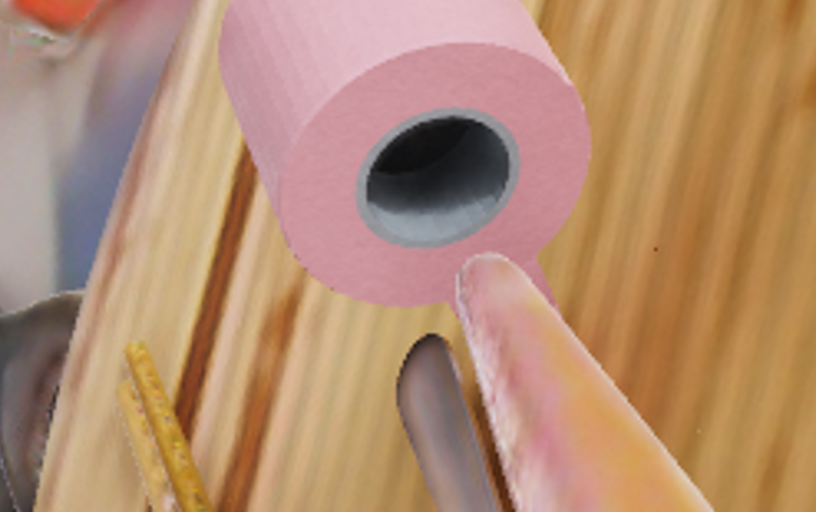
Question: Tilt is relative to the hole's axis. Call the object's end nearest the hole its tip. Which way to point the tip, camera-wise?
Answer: Away from the camera.
